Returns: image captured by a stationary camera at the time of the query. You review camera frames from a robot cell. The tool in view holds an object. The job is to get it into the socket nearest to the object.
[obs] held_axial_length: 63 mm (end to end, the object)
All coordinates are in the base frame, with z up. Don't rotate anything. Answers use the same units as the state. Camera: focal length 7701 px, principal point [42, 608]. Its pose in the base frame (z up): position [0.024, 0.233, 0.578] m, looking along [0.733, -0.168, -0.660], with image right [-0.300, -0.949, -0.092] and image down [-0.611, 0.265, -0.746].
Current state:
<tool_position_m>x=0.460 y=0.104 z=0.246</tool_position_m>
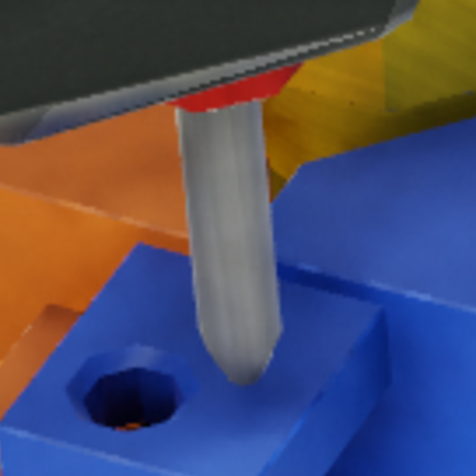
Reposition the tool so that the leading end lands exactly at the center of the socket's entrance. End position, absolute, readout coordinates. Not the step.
x=0.463 y=0.112 z=0.245
